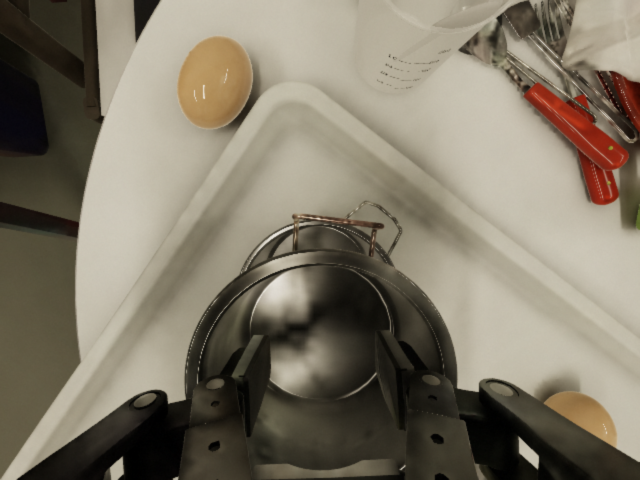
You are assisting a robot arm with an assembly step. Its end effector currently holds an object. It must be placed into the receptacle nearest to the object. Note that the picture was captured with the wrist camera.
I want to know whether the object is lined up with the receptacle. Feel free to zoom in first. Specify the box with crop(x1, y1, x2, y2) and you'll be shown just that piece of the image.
crop(160, 160, 470, 470)
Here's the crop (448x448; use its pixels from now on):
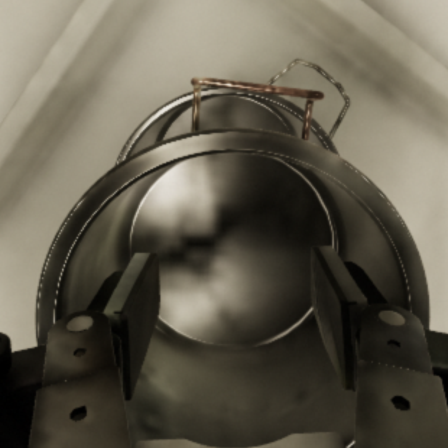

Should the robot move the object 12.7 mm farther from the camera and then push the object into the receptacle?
Not yet. That move goes the wrong way. Shift the object 12.7 mm closer to the camera. Then slide it straight in.

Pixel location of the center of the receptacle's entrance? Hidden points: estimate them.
(230, 207)

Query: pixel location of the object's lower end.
(231, 249)

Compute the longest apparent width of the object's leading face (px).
221 px

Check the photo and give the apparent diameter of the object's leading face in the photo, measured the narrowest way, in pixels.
212 px

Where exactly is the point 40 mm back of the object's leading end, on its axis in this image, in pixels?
(233, 313)

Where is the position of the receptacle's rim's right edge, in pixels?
(342, 202)

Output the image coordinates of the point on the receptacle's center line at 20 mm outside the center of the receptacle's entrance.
(230, 227)

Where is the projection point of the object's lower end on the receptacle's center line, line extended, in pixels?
(230, 216)

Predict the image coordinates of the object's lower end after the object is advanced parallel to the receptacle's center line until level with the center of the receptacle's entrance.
(231, 238)

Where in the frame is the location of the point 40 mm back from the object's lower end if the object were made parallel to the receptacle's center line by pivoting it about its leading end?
(234, 315)

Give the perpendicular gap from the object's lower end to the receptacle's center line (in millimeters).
12.7 mm
